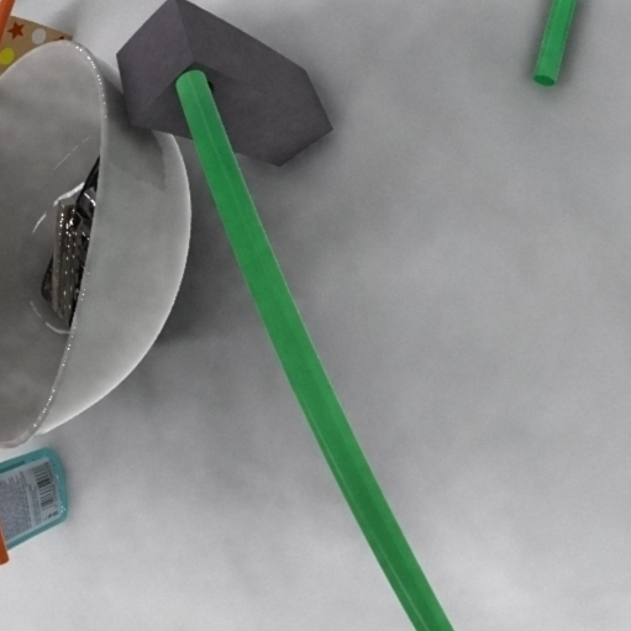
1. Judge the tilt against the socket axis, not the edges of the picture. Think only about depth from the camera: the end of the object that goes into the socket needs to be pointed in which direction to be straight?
Toward the camera
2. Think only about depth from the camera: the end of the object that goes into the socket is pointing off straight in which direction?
Away from the camera
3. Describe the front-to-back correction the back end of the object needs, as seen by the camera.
Leaning away from the camera
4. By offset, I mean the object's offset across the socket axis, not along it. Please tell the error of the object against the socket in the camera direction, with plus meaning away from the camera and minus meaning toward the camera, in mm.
-8.6 mm
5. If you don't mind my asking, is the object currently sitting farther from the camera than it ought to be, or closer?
closer
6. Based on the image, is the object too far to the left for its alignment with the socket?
Yes
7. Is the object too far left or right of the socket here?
left
